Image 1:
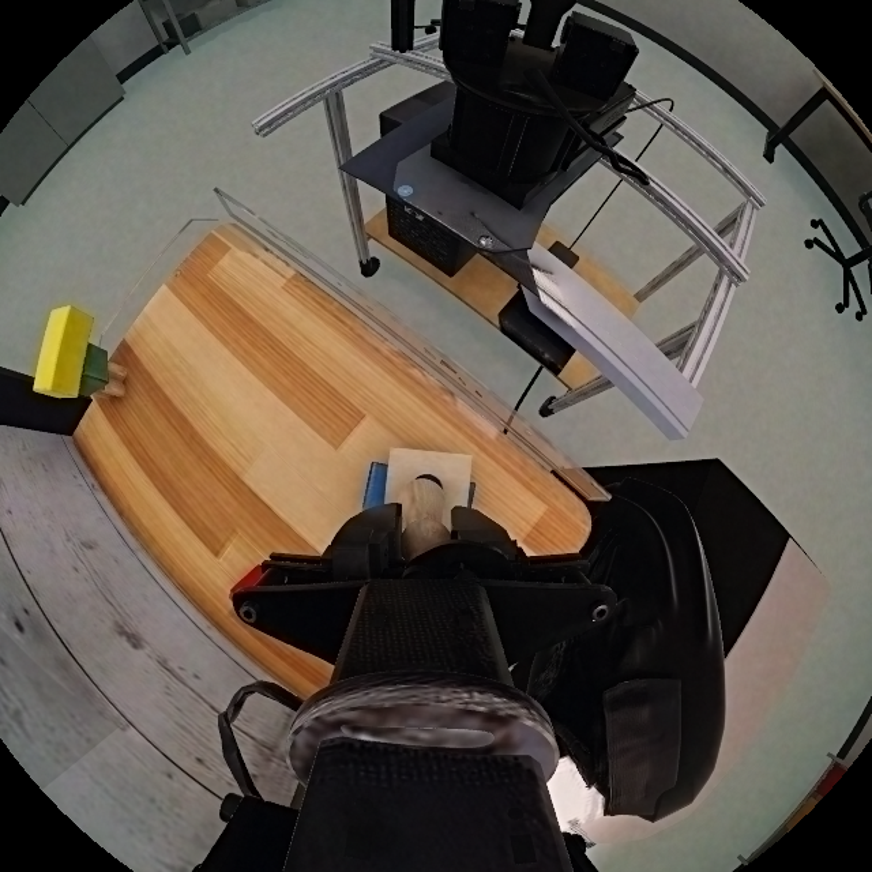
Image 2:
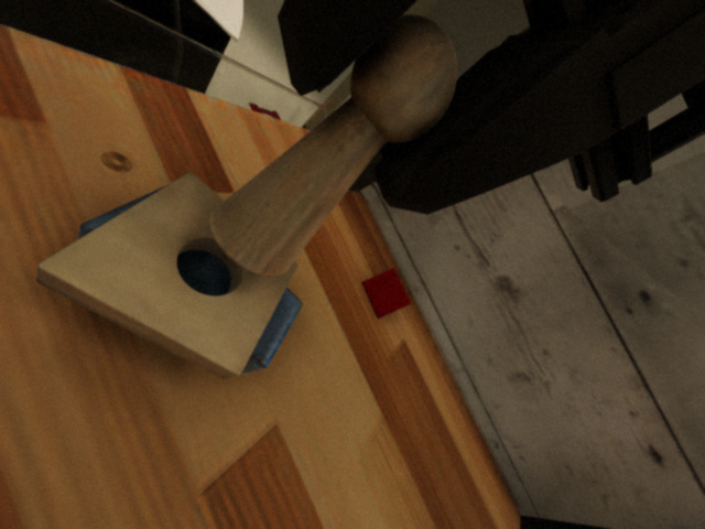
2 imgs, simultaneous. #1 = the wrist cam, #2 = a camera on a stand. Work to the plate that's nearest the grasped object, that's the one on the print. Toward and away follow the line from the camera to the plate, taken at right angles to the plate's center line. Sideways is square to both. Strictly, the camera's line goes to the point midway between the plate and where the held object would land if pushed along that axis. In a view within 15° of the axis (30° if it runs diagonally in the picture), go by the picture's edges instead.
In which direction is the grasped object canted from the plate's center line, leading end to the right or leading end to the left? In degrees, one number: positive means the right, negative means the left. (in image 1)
-1
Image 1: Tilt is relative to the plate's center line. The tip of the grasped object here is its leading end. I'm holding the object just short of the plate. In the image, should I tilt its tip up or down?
Down
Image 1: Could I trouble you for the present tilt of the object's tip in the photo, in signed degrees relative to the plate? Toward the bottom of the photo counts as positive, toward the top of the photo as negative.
-15°
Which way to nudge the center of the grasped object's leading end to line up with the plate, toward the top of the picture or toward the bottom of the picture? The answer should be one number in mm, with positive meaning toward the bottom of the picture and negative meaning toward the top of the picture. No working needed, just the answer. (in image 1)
-4.6
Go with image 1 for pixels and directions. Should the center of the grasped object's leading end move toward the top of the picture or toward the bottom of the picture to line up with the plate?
Up
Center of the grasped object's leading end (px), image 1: [421, 500]
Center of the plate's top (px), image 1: [427, 490]
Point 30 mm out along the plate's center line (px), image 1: [429, 493]
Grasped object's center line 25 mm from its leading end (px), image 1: [423, 519]
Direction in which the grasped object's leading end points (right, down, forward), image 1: [-0.07, -0.16, 0.99]
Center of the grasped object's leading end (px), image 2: [253, 241]
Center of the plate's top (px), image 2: [212, 264]
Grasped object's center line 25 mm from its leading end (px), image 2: [315, 176]
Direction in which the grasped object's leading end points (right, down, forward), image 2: [-0.73, 0.57, 0.38]
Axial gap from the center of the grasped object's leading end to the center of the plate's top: 12.7 mm
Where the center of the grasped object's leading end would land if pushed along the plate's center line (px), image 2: [231, 259]
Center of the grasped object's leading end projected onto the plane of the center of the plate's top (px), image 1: [421, 499]
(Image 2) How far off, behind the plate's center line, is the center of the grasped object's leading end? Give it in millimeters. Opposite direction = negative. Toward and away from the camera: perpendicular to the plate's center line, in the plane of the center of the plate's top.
5.3
